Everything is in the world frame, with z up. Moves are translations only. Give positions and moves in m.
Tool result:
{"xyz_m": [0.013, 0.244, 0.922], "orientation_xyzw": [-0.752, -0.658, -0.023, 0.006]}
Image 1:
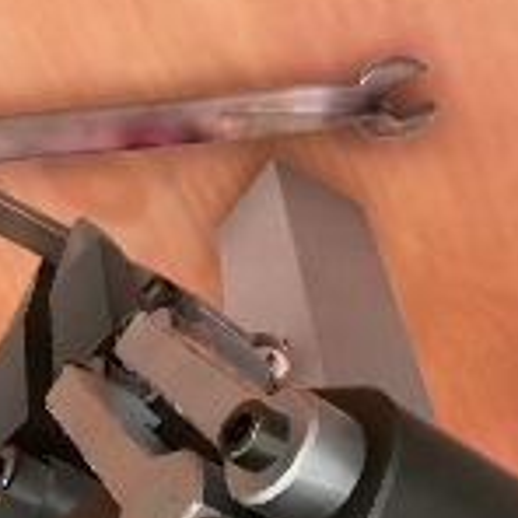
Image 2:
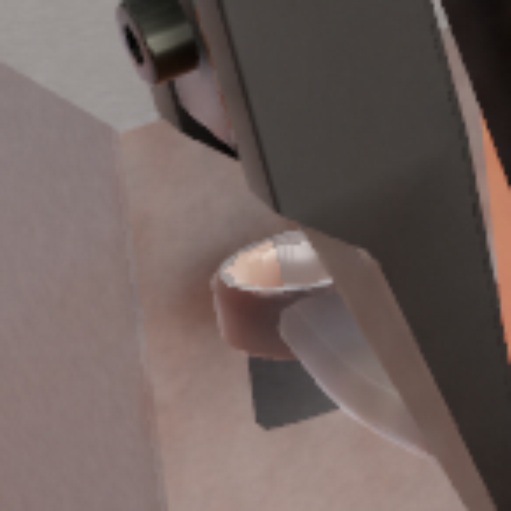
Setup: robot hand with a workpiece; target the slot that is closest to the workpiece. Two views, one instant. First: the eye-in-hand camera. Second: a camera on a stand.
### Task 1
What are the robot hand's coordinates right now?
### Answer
[0.013, 0.244, 0.922]
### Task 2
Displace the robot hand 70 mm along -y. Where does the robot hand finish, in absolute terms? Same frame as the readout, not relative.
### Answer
[0.013, 0.174, 0.922]
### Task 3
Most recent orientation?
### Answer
[-0.752, -0.658, -0.023, 0.006]
